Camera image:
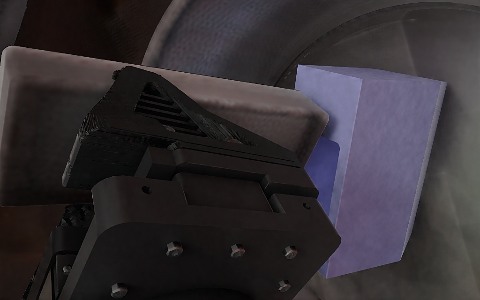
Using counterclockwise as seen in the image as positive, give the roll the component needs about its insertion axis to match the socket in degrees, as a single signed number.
17
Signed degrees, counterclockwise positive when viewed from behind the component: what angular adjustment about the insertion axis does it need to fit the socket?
+17
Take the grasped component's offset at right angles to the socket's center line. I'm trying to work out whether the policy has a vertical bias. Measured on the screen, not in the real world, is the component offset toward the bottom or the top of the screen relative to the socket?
Top
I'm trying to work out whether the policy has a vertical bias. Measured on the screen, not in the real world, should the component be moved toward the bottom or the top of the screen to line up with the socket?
Bottom
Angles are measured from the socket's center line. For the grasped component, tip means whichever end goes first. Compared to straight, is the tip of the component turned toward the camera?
No
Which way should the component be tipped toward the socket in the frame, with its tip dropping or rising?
rising
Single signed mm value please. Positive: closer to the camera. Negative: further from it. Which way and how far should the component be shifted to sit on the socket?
-4
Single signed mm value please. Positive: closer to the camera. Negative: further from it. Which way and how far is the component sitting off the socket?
4
